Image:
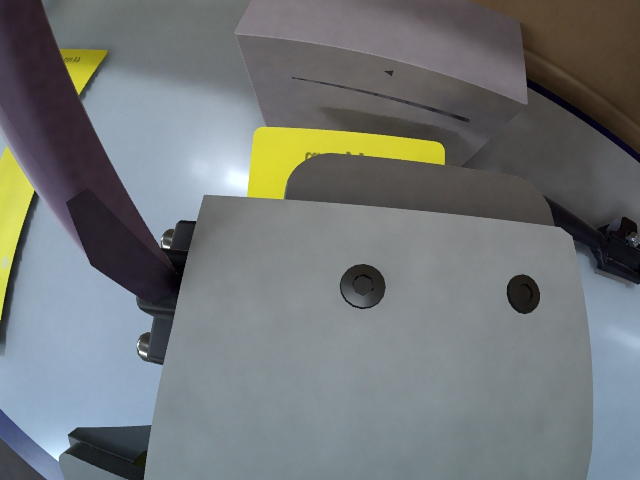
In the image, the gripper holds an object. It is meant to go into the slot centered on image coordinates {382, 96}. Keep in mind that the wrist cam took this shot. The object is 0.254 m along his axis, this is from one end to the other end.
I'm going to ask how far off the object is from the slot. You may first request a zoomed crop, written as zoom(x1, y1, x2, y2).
zoom(170, 0, 530, 360)
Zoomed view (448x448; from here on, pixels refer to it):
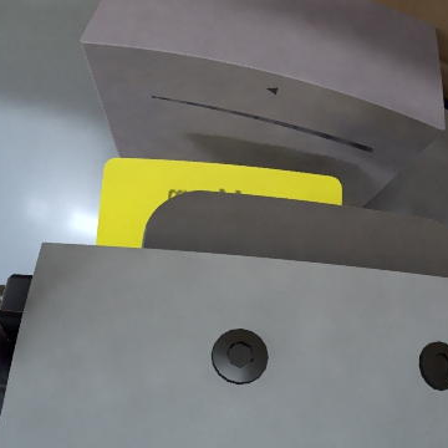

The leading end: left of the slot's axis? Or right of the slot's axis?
Left

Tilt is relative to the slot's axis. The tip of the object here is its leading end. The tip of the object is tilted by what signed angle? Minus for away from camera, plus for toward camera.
+9°

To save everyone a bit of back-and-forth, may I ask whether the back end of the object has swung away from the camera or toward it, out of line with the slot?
Away

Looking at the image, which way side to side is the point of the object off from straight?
Left

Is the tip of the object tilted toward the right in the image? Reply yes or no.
no

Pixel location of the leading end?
x=225, y=164

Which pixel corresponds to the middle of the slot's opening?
x=264, y=120

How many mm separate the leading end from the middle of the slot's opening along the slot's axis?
20 mm

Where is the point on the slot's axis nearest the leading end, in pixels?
x=254, y=171

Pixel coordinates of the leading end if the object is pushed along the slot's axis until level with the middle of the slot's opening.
x=237, y=113
